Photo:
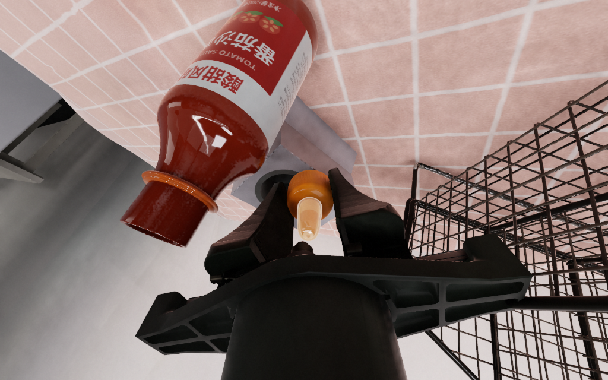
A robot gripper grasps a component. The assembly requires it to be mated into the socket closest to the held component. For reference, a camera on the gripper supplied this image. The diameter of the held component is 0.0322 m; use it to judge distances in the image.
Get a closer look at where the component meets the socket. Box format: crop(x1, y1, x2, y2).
crop(220, 100, 400, 280)
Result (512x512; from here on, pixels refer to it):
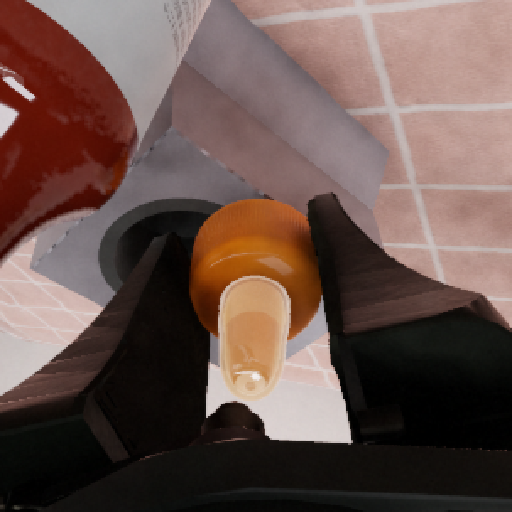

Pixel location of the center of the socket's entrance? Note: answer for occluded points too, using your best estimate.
(182, 262)

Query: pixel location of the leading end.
(257, 256)

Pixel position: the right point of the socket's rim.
(250, 260)

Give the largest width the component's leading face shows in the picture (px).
129

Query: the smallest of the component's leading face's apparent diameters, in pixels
111

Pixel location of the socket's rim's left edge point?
(114, 264)

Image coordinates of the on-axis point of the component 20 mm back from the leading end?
(257, 300)

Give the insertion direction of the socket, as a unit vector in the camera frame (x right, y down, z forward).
[-0.04, -0.69, 0.72]

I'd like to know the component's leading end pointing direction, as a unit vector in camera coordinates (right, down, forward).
[0.03, -0.50, 0.87]

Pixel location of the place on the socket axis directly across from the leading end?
(182, 287)

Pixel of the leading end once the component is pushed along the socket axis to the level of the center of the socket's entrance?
(255, 231)

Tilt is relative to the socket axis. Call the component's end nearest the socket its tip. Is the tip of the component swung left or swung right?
It's swung right.

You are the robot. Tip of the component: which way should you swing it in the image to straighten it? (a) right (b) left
b

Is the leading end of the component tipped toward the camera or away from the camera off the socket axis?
away

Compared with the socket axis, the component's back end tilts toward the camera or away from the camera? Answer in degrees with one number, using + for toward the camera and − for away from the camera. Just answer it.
14

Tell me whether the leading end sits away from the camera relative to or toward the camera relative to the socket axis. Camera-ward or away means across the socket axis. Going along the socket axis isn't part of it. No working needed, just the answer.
toward

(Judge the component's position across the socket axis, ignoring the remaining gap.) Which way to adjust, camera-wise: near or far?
Far.
